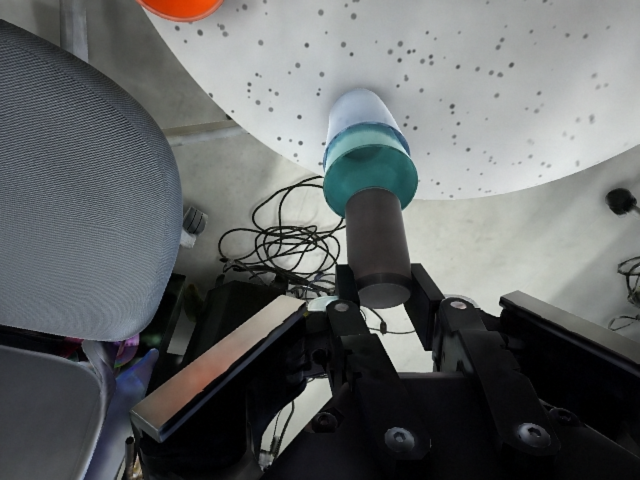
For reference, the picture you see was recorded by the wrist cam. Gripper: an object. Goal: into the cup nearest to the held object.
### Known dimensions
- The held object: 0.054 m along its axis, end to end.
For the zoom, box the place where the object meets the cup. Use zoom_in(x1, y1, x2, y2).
zoom_in(250, 100, 470, 320)
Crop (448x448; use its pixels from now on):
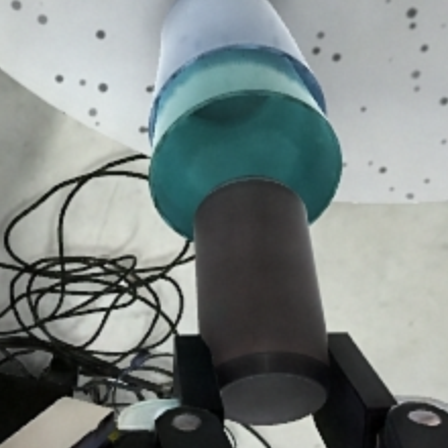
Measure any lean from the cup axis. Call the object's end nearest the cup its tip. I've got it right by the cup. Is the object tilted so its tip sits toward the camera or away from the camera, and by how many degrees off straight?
Tip toward the camera, 12°
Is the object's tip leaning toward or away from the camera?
It's leaning toward the camera.
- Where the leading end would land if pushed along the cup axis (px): (246, 198)
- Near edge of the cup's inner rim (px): (229, 95)
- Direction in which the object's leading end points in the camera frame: [0.00, -0.80, 0.60]
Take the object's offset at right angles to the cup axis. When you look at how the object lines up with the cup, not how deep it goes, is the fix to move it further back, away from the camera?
No
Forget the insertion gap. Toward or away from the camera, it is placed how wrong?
Too far away from the camera
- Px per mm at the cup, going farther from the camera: 3.4
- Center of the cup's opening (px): (244, 177)
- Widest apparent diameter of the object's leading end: 100 px
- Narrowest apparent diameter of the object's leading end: 66 px
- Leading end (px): (248, 208)
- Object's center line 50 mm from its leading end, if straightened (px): (275, 352)
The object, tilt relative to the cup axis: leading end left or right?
Right
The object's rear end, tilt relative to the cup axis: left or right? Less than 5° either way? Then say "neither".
neither
